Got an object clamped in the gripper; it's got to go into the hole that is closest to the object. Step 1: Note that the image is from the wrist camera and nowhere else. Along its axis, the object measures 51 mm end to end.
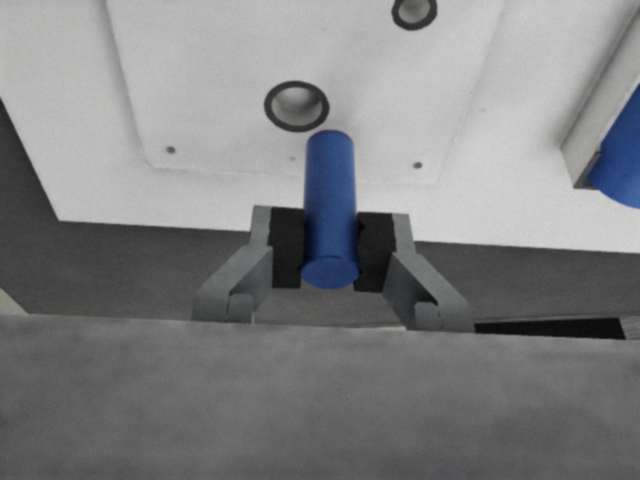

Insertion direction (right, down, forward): [0.02, -0.80, 0.60]
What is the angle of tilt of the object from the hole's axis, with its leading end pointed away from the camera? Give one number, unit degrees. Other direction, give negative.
+1
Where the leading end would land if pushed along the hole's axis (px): [330, 121]
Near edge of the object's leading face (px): [331, 128]
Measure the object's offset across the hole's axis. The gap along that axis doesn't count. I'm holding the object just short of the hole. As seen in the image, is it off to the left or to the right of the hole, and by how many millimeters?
To the right, 11.3 mm
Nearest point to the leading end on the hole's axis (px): [295, 133]
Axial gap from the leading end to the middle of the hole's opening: 12.3 mm
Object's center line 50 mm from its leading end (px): [329, 272]
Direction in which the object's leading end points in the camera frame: [0.01, -0.79, 0.62]
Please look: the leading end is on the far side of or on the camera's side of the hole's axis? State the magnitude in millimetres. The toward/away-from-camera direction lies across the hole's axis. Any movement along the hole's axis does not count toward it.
Far side, 5.5 mm
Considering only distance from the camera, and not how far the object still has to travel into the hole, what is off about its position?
It is too far from the camera
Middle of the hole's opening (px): [296, 107]
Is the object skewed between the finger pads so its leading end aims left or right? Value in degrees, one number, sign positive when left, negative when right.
0
